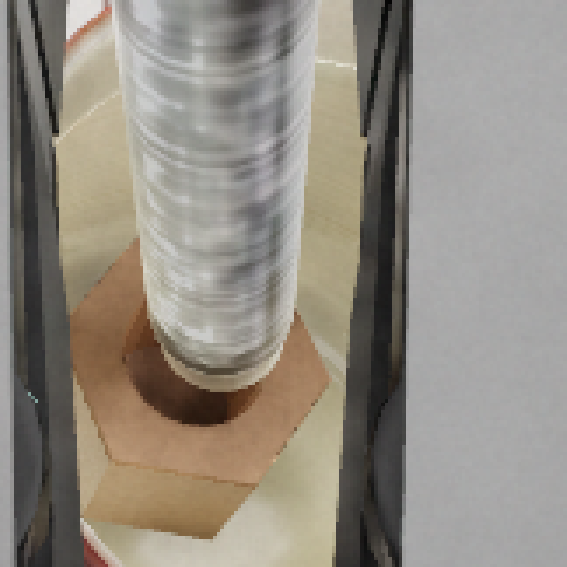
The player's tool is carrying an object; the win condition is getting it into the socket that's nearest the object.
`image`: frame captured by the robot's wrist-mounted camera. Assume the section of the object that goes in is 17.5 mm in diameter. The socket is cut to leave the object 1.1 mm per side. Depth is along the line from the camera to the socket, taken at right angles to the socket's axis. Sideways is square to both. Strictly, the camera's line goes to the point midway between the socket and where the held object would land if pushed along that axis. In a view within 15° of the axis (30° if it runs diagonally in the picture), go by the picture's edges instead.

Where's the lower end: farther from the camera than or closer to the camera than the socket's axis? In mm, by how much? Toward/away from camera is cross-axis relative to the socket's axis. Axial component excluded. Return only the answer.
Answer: closer, 1.2 mm
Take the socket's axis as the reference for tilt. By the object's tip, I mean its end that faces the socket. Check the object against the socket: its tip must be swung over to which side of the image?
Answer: Left
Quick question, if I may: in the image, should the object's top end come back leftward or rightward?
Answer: It should come back 11.7° rightward.
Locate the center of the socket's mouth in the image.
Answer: (196, 353)
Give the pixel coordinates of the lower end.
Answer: (221, 335)
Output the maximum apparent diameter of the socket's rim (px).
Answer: 151 px
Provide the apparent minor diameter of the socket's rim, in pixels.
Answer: 136 px
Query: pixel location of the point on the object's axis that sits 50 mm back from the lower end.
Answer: (217, 140)
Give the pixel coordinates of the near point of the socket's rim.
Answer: (160, 414)
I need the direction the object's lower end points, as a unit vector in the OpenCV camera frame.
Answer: [0.06, 0.56, 0.83]
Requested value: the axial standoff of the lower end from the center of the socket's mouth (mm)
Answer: 11.1 mm
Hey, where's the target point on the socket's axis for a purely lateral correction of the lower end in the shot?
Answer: (214, 321)
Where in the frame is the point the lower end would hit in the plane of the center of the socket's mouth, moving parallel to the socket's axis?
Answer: (203, 366)
